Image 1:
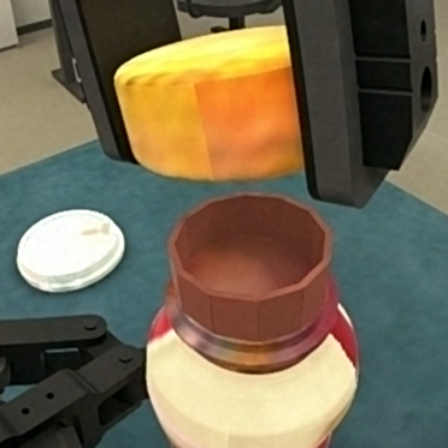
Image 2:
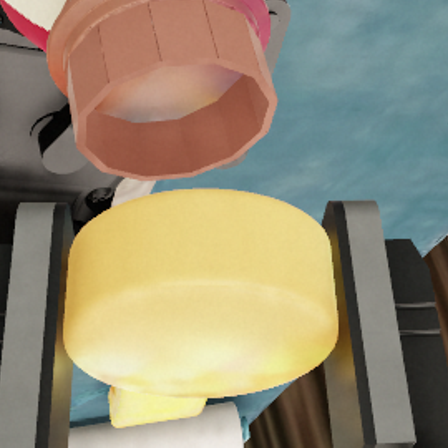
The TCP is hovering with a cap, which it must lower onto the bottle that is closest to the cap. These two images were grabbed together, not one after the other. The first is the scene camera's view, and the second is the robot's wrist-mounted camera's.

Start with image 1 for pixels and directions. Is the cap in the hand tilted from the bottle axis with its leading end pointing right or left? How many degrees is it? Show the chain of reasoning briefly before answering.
Leading end at [246, 136]
10 mm back along its center line: [236, 81]
If it were straight, that would be at [243, 82]
The difference has a component of 7.2 px left
At about 6.02 px/mm, that's 7.2 / 6.02 = 1.2 mm
Its rear end leans asin(1.2 / 10) = 7° that way, so its leading end points right
Answer: right, 7°
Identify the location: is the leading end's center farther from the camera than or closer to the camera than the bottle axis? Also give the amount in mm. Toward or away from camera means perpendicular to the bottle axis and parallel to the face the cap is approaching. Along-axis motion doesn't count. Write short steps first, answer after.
Image 1: leading end at [246, 136], bottle at [250, 238]
Image 2: leading end at [202, 249], bottle at [178, 125]
Let g be the gap along the axis, d the offset away from image 1's camera, and s the offset to the right in image 1
s ≈ 0.0 mm
In image 1 it looks 17.8 mm out along the axis: 0.76 g + 0.65 d = 17.8
In image 2 it looks 18.7 mm out along the axis: 0.82 g - 0.5 d - 0.27 s = 18.7
Solving: g = 23.1 mm, d = 0.4 mm
Answer: farther, 0.4 mm
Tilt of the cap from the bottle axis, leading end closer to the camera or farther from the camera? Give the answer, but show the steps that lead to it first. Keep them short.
Leading end at [246, 136]
10 mm back along its center line: [236, 81]
If it were straight, that would be at [243, 82]
The difference has a component of 2.5 px farther from the camera
At about 2.23 px/mm, that's 2.5 / 2.23 = 1.1 mm
Its rear end leans asin(1.1 / 10) = 6° that way, so its leading end points closer to the camera
Answer: closer
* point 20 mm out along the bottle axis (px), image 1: [246, 152]
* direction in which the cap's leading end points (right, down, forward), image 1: [0.19, 0.92, 0.36]
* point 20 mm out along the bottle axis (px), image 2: [200, 232]
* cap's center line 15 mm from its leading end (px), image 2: [205, 342]
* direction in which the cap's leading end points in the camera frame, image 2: [-0.06, -0.84, 0.55]
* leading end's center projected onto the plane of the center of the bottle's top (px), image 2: [176, 124]
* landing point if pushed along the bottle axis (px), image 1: [250, 237]
